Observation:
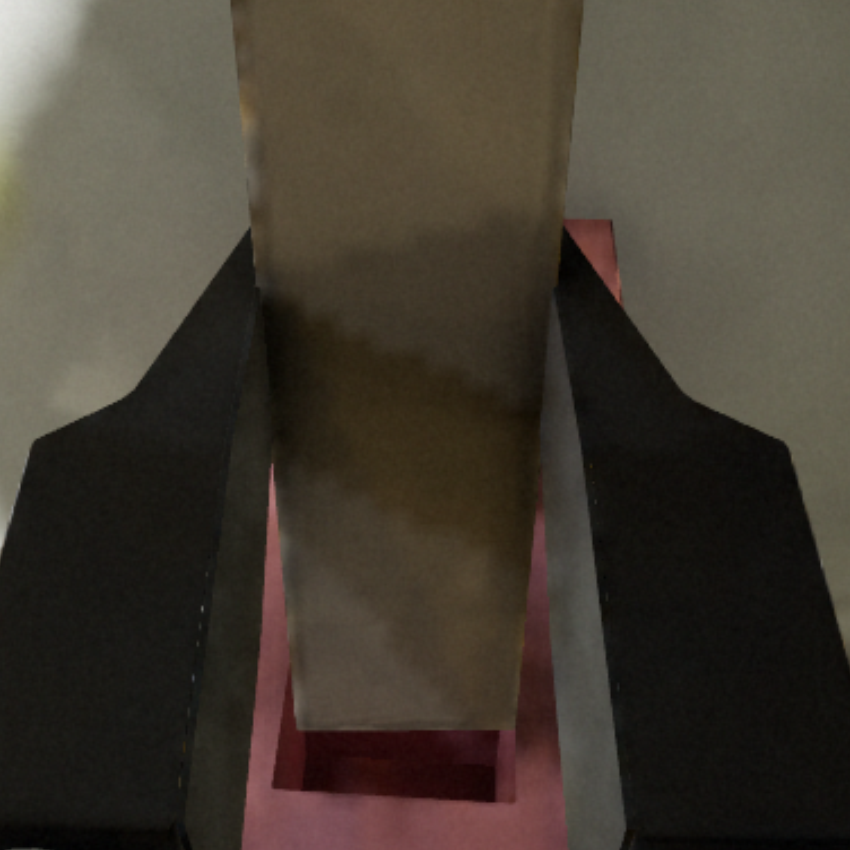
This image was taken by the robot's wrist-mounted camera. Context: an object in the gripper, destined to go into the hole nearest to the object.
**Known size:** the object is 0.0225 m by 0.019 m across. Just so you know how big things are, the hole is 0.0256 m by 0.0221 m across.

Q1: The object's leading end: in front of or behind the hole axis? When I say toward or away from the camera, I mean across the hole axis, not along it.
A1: behind

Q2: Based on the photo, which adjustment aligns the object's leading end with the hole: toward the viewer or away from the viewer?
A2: toward

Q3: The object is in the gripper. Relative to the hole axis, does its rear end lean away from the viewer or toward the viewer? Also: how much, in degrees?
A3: away, 7°

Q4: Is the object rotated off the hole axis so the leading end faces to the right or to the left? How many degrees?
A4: right, 1°

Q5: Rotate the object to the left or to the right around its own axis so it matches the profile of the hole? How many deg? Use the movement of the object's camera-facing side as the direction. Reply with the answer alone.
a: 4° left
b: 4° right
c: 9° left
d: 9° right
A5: a

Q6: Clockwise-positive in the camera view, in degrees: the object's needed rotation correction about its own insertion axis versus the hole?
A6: 4°

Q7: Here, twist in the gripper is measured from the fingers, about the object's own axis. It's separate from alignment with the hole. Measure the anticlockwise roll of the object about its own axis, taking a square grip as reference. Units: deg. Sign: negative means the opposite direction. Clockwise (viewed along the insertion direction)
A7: 1
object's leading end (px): (404, 663)
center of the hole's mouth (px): (398, 708)
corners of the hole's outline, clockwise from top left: (294, 623), (513, 635), (516, 804), (271, 789)
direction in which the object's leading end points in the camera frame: [0.03, 0.76, 0.64]
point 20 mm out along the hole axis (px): (400, 591)
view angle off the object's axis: 43°
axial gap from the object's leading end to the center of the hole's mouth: 5 mm
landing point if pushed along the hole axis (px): (403, 692)
